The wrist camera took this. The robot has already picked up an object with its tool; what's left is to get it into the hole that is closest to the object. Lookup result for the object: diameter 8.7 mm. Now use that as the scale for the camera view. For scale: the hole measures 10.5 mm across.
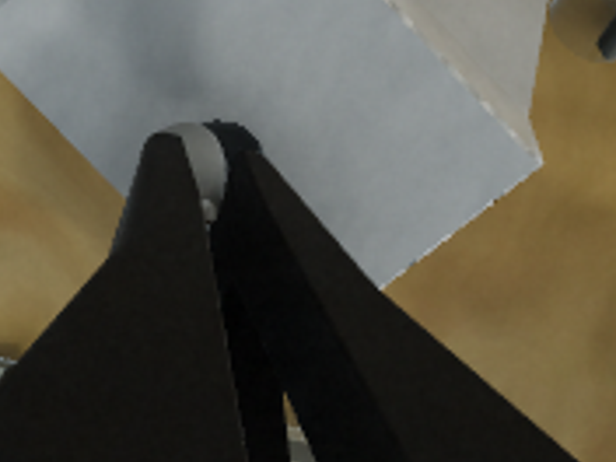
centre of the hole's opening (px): (219, 162)
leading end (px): (184, 159)
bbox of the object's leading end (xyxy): [145, 122, 222, 197]
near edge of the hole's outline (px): (223, 120)
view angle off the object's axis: 22°
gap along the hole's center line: 5.4 mm
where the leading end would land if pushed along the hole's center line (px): (186, 137)

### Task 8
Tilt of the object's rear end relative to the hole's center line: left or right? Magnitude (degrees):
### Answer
right, 11°

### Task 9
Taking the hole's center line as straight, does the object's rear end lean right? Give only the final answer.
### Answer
yes

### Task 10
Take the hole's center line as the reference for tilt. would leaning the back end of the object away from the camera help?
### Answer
yes

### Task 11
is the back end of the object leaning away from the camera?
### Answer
no

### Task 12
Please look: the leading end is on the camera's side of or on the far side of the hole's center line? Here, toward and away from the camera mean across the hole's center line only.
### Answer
camera's side

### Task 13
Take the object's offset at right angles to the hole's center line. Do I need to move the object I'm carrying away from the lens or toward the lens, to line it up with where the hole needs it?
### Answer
I need to move it away from the lens.
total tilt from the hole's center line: 14°
